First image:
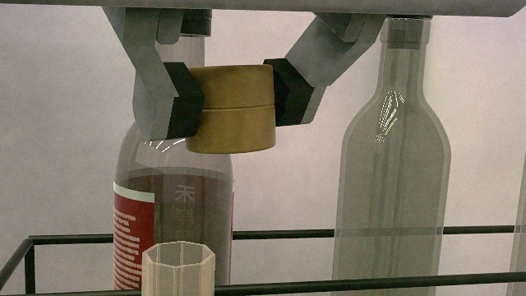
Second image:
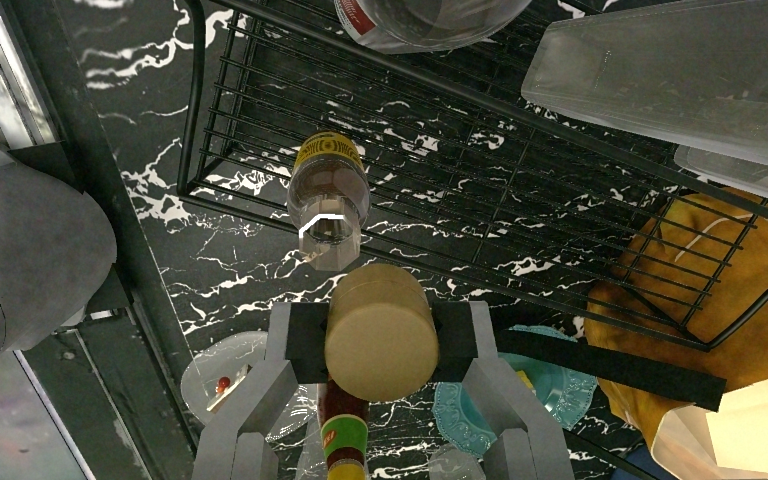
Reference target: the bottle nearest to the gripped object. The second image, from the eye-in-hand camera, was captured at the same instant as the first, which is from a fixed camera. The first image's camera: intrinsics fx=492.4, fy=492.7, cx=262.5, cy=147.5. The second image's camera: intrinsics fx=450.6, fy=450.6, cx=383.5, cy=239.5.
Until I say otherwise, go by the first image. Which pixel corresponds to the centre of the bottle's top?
(179,253)
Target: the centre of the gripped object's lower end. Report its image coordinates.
(231,147)
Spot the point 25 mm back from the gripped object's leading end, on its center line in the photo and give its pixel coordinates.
(227,69)
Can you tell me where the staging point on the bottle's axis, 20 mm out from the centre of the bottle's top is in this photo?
(180,195)
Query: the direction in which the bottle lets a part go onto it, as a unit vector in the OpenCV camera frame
[-0.05, 0.99, 0.16]
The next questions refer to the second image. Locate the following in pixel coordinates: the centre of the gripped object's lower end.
(378,307)
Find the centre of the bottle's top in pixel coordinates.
(329,243)
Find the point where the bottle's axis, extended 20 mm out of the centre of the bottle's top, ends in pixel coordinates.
(330,266)
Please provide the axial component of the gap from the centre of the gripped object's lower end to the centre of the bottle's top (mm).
36 mm
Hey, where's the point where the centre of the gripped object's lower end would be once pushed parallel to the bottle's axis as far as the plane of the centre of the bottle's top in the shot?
(368,258)
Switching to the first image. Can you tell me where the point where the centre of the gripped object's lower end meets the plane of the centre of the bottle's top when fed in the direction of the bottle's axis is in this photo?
(226,253)
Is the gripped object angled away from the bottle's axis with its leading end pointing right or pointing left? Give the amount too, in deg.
Right, 5 degrees
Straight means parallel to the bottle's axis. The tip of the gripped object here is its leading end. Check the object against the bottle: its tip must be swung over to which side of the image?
Left
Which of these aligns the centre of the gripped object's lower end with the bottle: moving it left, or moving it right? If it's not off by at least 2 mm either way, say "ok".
Left
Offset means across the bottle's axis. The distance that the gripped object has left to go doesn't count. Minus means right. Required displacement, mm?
16 mm
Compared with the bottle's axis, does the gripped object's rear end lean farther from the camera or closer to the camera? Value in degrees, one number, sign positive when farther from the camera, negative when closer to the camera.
1
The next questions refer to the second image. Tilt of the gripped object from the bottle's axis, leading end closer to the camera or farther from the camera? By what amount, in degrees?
Farther, 4 degrees
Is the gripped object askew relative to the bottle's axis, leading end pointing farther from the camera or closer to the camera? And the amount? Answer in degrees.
Farther, 4 degrees
